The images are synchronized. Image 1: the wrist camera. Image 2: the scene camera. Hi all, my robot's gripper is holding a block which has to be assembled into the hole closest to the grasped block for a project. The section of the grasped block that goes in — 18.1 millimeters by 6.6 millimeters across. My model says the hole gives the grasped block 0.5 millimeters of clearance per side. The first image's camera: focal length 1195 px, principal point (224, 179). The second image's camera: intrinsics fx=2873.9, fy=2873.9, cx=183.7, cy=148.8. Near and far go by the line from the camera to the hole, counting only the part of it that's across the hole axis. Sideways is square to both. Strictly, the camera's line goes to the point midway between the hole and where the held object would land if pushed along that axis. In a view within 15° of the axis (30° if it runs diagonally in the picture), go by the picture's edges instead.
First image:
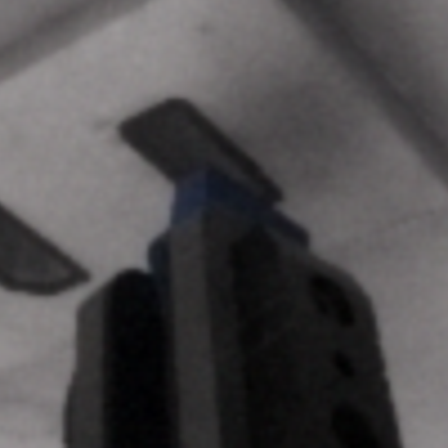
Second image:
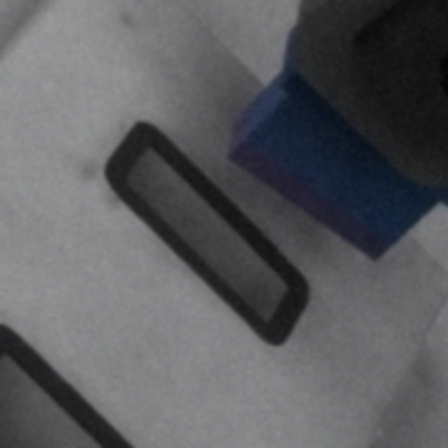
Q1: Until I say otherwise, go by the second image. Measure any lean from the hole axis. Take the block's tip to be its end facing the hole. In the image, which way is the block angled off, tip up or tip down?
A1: Tip down
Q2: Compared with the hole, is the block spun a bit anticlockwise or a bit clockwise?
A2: anticlockwise
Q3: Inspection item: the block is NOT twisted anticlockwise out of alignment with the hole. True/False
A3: False
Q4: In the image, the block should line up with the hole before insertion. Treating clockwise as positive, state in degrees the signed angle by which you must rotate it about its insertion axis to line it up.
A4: +12°
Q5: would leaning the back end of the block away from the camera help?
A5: no
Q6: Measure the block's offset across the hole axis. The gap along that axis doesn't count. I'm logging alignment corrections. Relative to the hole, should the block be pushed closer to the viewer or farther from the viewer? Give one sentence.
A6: It should be pushed closer to the viewer.
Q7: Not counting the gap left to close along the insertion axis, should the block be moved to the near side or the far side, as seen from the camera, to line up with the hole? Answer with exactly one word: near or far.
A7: near
